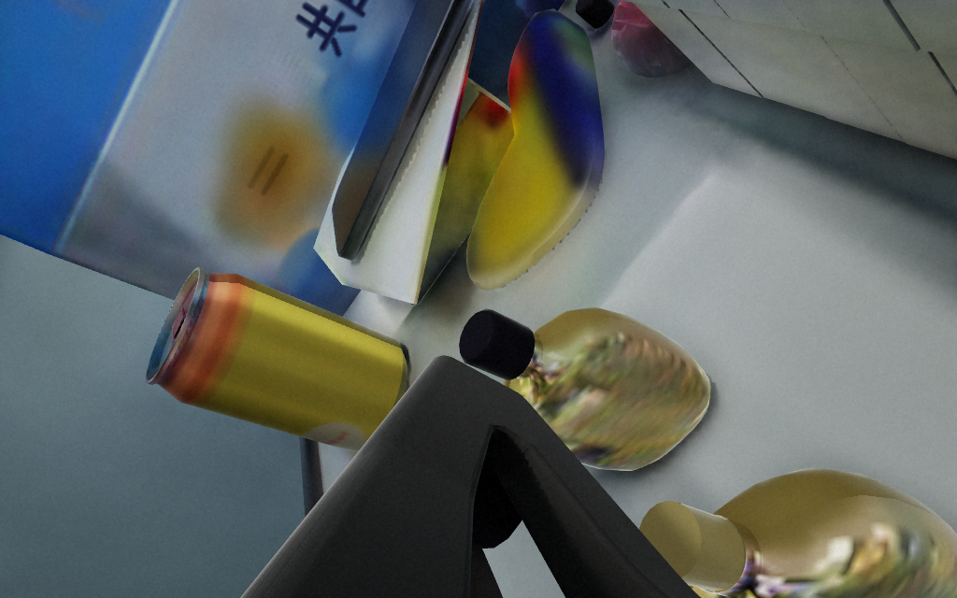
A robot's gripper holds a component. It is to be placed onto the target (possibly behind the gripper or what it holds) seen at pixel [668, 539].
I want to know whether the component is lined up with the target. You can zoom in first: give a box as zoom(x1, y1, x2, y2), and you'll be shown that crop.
zoom(370, 248, 720, 598)
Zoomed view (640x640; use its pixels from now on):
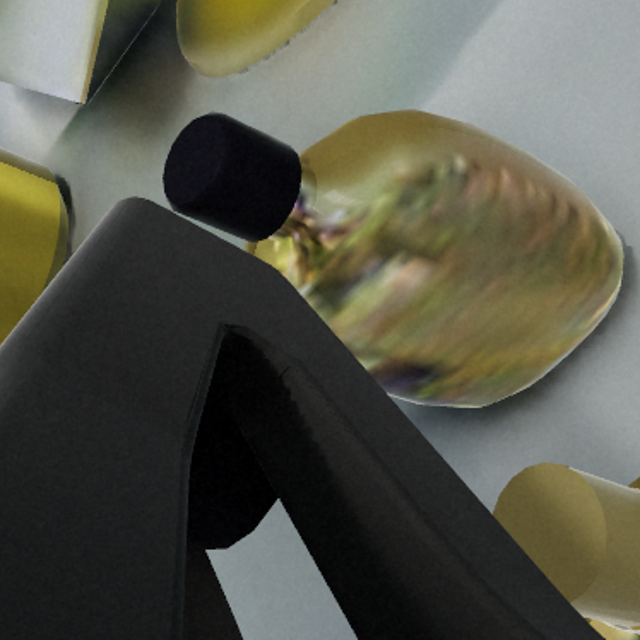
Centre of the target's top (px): (545, 533)
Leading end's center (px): (244, 446)
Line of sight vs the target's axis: 36.9°
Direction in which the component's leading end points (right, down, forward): [0.81, 0.46, 0.37]
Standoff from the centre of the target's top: 30.2 mm
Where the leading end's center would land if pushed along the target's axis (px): (507, 522)
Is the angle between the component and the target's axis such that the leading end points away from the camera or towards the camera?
Towards
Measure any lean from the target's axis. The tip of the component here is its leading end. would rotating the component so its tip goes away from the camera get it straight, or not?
yes
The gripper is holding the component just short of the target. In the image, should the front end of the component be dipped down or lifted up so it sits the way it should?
up
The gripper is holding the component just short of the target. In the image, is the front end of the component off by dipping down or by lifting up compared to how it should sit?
down
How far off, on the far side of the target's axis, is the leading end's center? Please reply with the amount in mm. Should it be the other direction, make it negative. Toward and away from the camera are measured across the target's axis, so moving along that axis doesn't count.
+4.0
